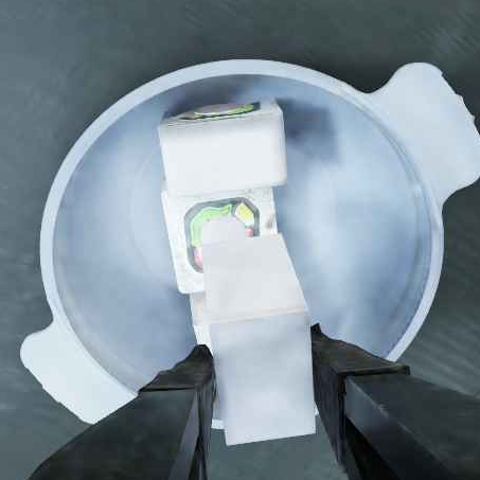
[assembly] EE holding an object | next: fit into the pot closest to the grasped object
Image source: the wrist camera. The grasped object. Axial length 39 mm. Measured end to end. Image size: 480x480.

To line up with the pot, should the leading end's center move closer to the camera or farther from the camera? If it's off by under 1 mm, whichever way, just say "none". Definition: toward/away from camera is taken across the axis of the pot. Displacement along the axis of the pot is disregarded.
Closer

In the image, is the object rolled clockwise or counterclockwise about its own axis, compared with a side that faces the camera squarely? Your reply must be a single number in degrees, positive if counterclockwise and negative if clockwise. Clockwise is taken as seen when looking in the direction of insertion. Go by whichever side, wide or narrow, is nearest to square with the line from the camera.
-5

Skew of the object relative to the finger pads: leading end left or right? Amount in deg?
Left, 2 deg

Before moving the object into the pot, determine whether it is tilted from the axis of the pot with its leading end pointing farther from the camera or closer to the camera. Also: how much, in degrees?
Closer, 7 deg

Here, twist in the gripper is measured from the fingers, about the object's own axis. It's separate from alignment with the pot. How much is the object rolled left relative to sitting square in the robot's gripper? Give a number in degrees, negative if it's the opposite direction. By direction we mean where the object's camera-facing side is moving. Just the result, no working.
3

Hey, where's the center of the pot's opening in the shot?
(243, 266)

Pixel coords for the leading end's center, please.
(246, 292)

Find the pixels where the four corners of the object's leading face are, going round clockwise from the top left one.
(200, 241), (280, 230), (288, 339), (216, 349)

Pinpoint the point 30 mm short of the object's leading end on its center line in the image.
(260, 360)

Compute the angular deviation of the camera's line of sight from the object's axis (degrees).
33 deg

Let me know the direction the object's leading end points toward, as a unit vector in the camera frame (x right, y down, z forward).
[-0.07, -0.46, 0.89]

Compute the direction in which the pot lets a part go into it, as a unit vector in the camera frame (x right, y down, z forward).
[-0.04, -0.35, 0.94]

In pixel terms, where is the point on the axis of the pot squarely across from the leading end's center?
(246, 282)

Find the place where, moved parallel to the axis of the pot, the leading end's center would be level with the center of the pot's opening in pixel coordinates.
(243, 276)
